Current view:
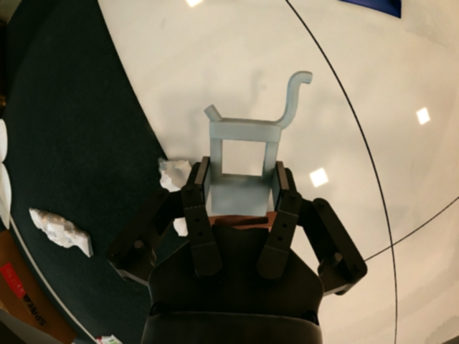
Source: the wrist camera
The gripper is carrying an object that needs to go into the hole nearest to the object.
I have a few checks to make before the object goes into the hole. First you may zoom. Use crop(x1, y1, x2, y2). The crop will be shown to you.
crop(120, 40, 360, 280)
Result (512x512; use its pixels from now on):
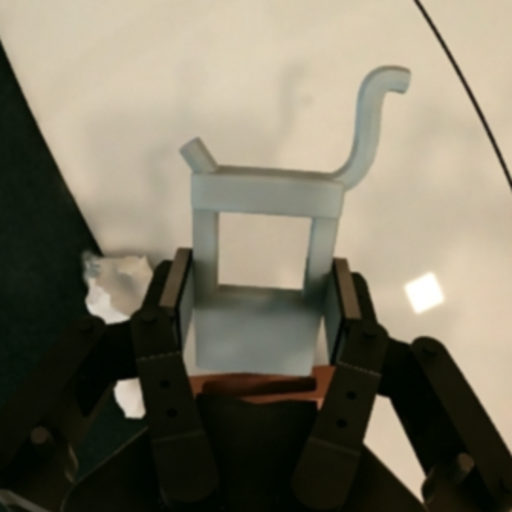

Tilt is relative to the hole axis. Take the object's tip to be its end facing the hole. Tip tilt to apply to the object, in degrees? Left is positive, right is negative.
-14°

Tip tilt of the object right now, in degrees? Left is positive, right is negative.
+14°

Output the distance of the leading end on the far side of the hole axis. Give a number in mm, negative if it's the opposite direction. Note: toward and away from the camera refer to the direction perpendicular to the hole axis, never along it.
2.1

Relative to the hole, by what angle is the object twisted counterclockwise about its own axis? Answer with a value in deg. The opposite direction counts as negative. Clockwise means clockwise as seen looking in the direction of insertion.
1
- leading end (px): (253, 368)
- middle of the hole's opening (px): (258, 386)
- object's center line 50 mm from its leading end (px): (261, 273)
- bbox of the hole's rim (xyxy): [200, 372, 317, 399]
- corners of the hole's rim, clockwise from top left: (203, 381), (316, 372), (317, 391), (200, 399)
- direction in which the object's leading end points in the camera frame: [-0.03, 0.82, 0.57]
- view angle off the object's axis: 44 degrees
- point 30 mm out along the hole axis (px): (245, 339)
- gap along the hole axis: 10.1 mm
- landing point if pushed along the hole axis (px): (257, 383)
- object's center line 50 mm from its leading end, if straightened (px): (228, 277)
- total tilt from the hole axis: 14 degrees
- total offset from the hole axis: 2.1 mm
